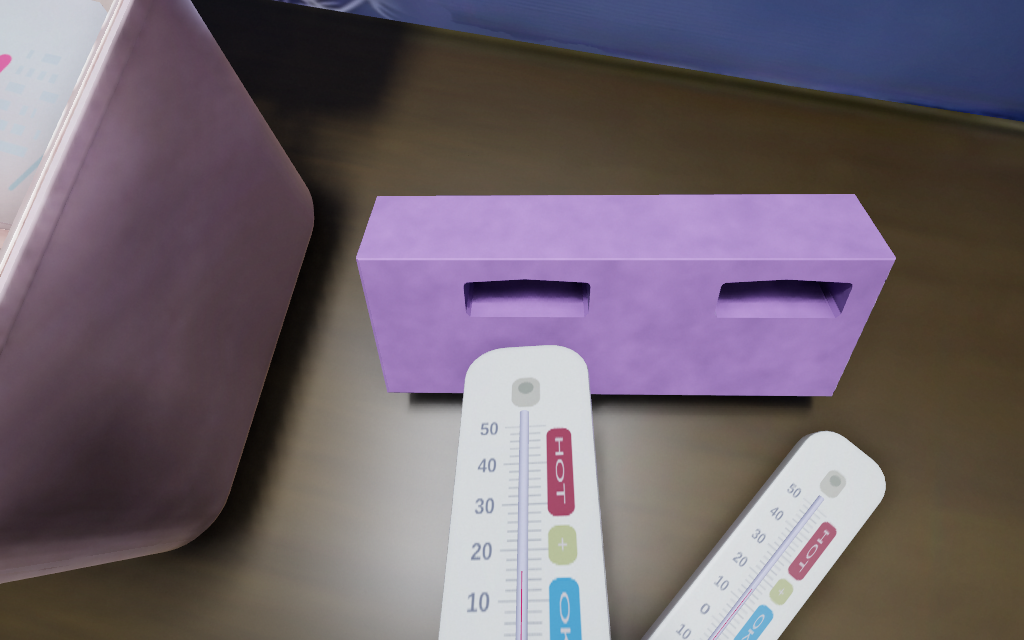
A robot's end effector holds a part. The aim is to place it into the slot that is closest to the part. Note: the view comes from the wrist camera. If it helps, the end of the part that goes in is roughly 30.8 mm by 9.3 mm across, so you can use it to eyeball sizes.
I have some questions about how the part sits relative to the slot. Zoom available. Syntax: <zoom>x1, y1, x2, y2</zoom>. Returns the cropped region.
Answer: <zoom>330, 140, 810, 620</zoom>
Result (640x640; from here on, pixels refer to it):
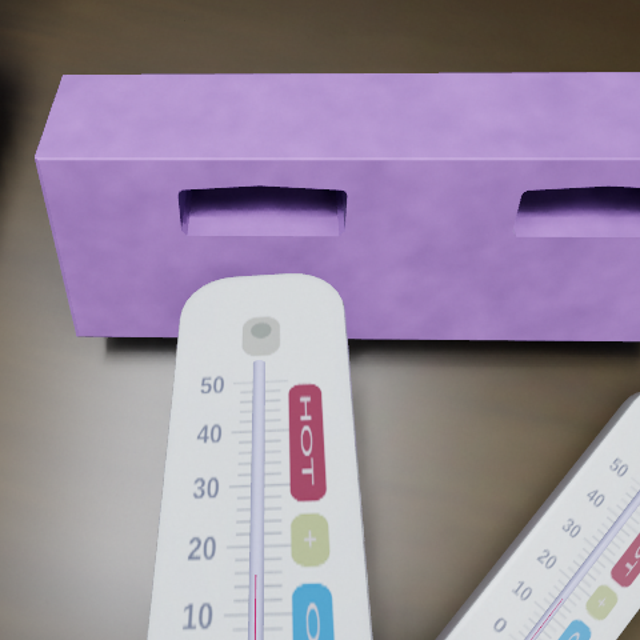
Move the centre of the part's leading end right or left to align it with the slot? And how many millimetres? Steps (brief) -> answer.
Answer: Leading end at x=263, y=288, slot at x=262, y=211
Gap along the axis ≈ 22.5 mm
Pushed straight in, it lands at x=265, y=213
Its miss has a component of 3.0 px right
Scale that way ≈ 4.65 px/mm
Offset = 3.0 / 4.65 = 0.6 mm
=> left, 0.6 mm
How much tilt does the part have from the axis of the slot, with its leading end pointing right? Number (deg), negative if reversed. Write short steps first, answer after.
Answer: Leading end at x=263, y=288
50 mm back along its center line: x=261, y=521
If it were straight, that would be at x=258, y=521
The difference has a component of 3.7 px right
At about 6.48 px/mm, that's 3.7 / 6.48 = 0.6 mm
Its tail end leans asin(0.6 / 50) = 1° that way, so its leading end points left
=> -1
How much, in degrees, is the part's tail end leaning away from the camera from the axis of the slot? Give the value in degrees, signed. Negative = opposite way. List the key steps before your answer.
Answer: If it were straight, the part would be seen about 46° from end-on
It's seen about 46° from end-on
Its tail end leans 46 - 46 = 0°
=> 0
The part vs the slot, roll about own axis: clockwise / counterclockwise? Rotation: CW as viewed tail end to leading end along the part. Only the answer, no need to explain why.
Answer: counterclockwise
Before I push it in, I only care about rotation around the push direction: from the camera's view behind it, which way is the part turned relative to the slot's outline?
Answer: Counterclockwise
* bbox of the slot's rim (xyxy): [178, 185, 347, 236]
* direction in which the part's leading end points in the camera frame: [0.02, -0.68, 0.73]
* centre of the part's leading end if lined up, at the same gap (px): x=260, y=286
